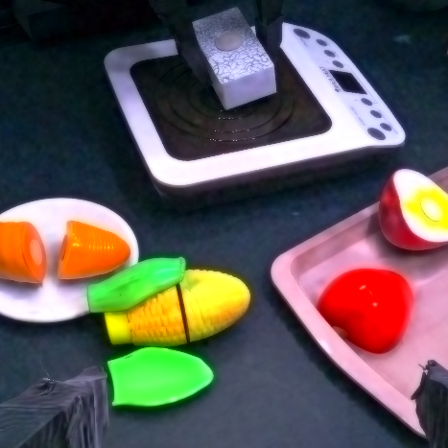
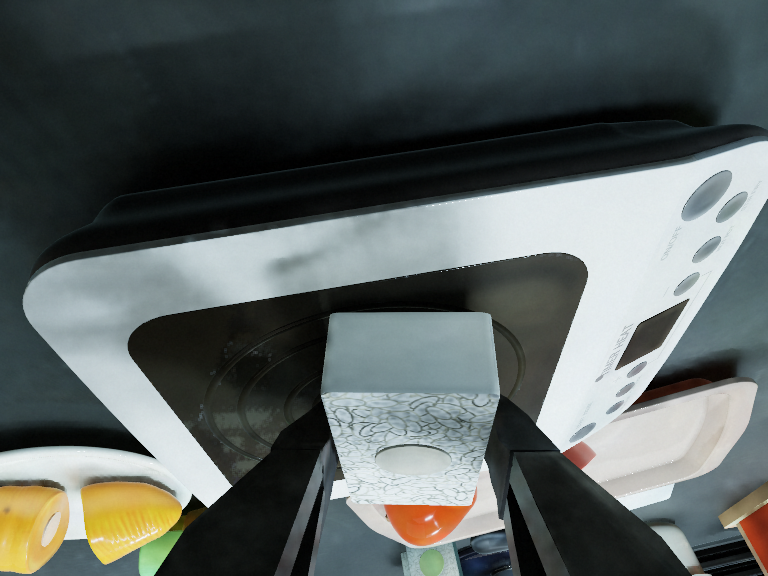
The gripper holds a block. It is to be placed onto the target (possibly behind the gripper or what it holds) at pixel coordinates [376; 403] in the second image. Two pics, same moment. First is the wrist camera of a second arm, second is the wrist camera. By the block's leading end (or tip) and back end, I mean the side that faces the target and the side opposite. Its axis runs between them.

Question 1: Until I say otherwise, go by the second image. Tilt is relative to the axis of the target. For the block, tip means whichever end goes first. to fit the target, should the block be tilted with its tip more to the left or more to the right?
left
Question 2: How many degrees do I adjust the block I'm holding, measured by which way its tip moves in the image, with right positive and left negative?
-11°
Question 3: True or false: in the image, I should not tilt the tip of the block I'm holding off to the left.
False
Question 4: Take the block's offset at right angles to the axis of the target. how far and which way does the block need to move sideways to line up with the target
10.6 mm left
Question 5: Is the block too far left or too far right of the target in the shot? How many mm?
Right, 10.6 mm
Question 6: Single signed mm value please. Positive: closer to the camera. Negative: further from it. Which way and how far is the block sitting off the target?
16.0
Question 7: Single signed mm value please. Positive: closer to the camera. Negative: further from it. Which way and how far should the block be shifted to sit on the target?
-16.0
